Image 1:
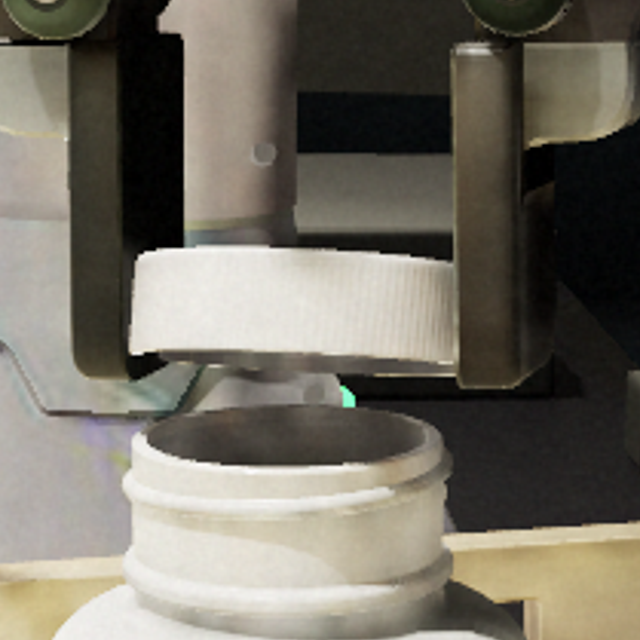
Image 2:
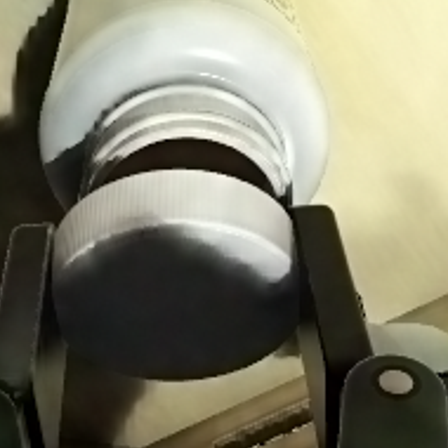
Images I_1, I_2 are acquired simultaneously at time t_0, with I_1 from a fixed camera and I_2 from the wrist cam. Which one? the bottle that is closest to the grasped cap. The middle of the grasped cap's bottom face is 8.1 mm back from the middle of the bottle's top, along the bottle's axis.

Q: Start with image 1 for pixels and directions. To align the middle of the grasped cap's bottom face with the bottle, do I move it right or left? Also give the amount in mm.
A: Left, 3 mm
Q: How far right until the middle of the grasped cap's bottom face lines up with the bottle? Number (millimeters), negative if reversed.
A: -3
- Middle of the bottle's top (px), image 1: (287, 435)
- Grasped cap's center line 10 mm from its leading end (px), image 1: (314, 275)
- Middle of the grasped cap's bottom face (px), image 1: (309, 363)
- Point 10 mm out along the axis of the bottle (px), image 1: (286, 348)
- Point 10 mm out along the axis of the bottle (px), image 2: (187, 253)
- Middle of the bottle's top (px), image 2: (186, 219)
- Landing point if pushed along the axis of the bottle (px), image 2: (174, 229)
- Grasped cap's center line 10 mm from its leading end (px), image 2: (177, 305)
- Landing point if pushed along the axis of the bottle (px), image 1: (309, 433)
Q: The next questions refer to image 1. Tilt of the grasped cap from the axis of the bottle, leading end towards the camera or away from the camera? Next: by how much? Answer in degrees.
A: Towards, 14°
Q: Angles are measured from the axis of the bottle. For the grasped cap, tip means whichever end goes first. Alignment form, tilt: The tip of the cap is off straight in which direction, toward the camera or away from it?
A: The tip is off straight by 14° toward the camera.
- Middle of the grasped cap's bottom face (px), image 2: (174, 256)
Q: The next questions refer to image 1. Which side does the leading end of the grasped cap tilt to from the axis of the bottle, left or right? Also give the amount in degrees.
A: Left, 3°
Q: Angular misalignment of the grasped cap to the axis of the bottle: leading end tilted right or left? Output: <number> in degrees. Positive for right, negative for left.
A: -3
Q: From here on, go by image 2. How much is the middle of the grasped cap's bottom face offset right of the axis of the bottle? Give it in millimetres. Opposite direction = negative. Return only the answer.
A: -2
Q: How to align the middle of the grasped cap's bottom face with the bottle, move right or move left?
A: Right
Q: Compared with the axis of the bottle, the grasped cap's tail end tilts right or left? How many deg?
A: Right, 2°
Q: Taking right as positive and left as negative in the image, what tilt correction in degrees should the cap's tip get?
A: 2°
